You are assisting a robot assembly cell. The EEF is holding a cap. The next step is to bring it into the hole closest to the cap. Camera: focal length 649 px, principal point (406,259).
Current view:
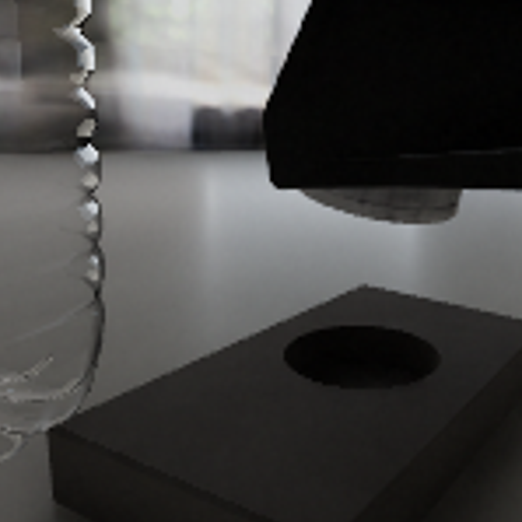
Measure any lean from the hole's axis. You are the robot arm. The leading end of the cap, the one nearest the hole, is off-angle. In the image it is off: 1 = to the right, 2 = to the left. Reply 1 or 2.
2
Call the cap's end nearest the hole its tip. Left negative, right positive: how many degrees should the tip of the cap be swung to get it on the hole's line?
8°
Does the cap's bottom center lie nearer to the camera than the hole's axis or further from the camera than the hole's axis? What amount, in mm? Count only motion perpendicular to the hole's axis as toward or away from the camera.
Nearer, 4 mm
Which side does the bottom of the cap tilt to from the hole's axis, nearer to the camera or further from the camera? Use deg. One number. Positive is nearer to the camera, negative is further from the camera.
-7
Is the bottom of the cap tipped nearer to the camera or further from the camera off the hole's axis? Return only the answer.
Further
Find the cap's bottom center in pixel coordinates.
(376,193)
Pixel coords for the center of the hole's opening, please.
(362,353)
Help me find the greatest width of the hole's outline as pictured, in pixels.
156 px
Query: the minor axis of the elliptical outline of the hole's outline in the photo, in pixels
63 px
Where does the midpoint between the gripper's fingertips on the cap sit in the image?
(327,142)
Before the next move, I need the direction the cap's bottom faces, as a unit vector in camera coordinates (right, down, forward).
[-0.20, 0.91, 0.37]
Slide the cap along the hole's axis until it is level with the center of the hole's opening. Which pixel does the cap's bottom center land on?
(368,363)
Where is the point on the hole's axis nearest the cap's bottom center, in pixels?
(369,188)
